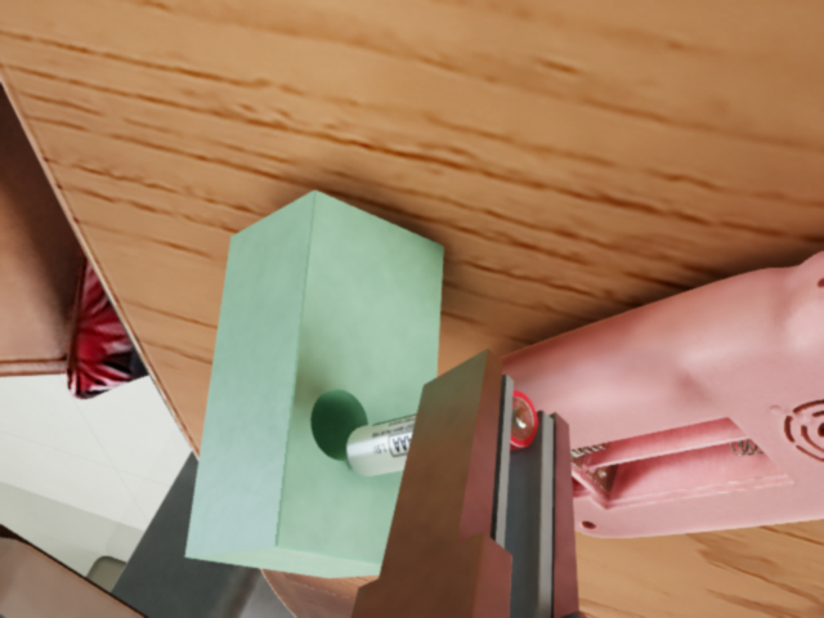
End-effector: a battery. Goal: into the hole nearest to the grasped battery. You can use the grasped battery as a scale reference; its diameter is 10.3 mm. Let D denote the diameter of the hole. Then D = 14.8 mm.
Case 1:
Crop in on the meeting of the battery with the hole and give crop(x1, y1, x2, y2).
crop(210, 310, 460, 560)
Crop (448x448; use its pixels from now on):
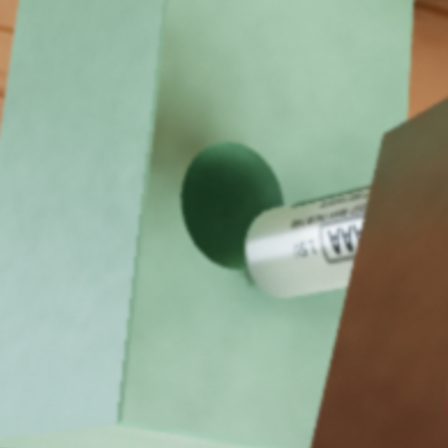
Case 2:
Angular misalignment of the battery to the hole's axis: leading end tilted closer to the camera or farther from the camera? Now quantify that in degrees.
0°
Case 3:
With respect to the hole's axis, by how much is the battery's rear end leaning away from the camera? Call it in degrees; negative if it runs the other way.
0
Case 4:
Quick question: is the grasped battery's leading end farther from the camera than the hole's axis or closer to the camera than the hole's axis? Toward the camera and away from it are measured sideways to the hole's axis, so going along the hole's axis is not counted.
farther
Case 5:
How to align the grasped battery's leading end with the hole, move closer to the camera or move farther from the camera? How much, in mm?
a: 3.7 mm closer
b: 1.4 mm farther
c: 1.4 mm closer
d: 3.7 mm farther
a
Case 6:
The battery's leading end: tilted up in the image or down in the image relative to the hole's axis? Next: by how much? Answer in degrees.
0°
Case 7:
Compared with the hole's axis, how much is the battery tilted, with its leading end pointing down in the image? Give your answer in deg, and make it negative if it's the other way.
0
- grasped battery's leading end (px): (278, 253)
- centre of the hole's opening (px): (233, 205)
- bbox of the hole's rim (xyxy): [180, 142, 284, 269]
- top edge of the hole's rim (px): (219, 142)
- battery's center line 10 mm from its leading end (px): (334, 241)
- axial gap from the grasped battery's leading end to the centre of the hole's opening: 1.3 mm
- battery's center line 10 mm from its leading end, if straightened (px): (333, 241)
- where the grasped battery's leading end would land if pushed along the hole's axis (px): (271, 255)
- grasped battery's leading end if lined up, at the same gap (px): (240, 203)
